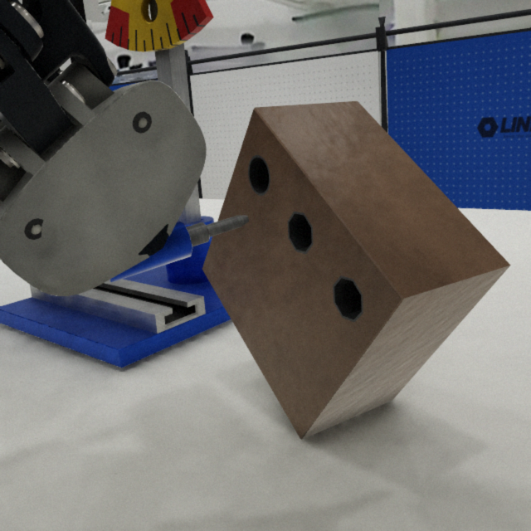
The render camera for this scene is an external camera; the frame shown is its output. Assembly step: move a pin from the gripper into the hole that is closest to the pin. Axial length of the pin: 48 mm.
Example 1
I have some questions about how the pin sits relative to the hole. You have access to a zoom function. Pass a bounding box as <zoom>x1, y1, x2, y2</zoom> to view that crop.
<zoom>140, 90, 350, 300</zoom>
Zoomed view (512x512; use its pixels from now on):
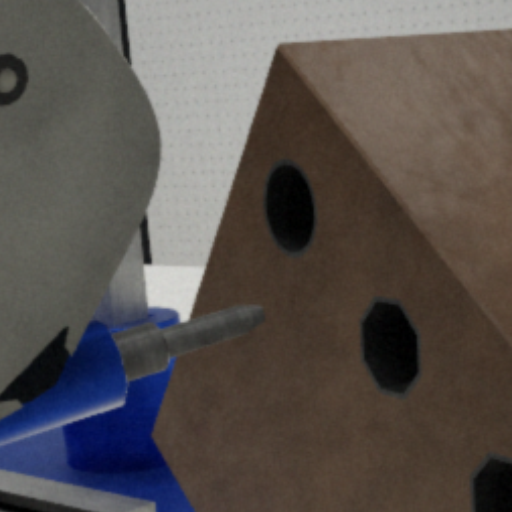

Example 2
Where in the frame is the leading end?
[260, 313]

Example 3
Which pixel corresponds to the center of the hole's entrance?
[389, 347]

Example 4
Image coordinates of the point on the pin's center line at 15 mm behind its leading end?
[159, 345]

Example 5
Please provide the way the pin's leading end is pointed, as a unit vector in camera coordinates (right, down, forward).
[0.87, -0.31, 0.40]

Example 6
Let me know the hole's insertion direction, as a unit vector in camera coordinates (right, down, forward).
[0.83, -0.19, 0.52]

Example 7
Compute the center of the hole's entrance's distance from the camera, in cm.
20.0 cm

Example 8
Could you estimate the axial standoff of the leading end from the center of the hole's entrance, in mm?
17.3

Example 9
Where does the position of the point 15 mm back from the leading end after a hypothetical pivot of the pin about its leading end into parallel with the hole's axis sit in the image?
[161, 331]

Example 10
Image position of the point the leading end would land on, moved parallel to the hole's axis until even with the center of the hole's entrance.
[365, 295]

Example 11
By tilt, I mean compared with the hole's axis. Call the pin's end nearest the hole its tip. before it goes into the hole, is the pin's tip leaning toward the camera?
yes

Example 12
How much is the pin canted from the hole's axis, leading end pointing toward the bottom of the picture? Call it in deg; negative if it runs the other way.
-7

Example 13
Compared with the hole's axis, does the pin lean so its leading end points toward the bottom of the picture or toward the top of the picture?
Up

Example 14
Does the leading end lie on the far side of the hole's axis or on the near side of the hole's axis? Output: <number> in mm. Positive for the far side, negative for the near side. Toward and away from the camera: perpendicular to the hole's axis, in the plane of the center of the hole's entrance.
3.5

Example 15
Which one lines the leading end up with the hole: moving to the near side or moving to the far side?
Near side
